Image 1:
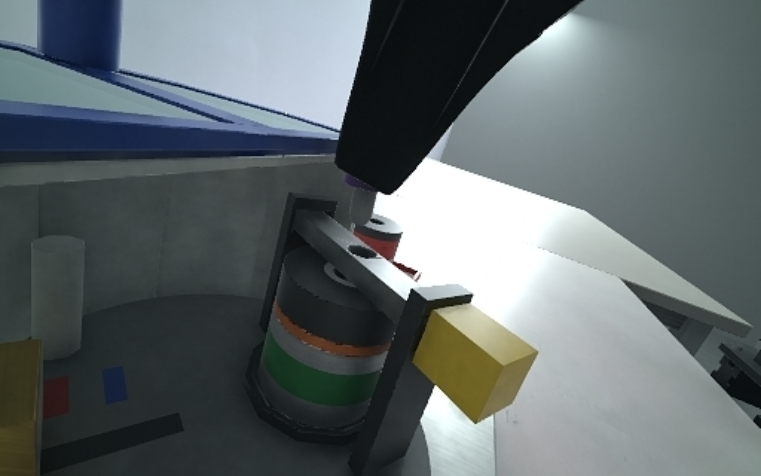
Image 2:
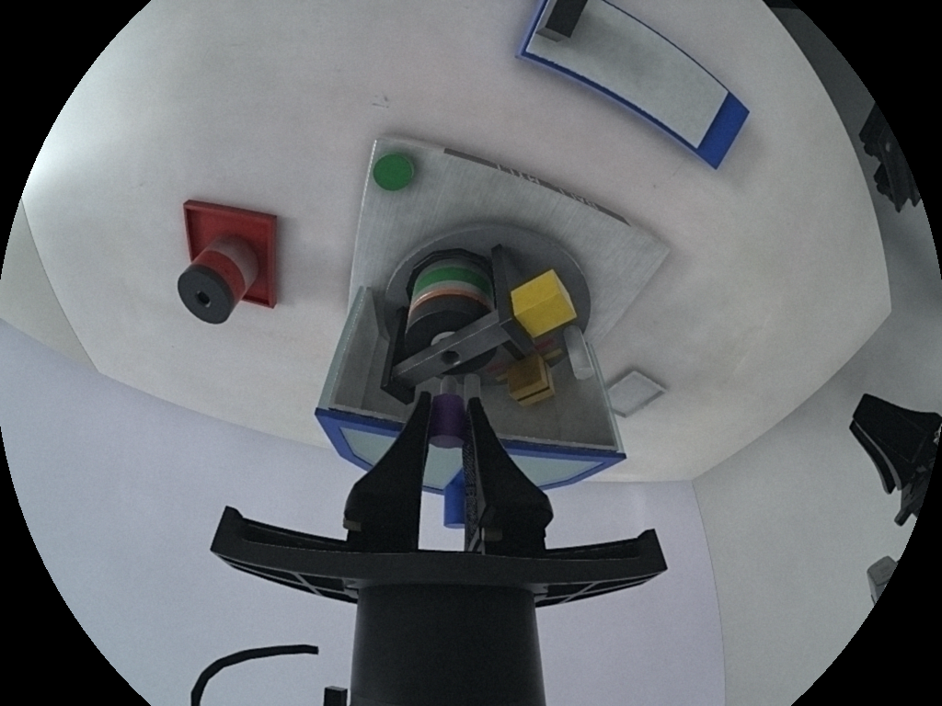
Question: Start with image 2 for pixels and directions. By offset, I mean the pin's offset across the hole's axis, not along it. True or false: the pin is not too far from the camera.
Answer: False

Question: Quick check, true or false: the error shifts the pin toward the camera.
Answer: False

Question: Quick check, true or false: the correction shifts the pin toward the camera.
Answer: True

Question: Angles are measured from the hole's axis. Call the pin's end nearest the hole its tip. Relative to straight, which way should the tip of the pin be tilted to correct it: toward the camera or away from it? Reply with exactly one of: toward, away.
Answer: away
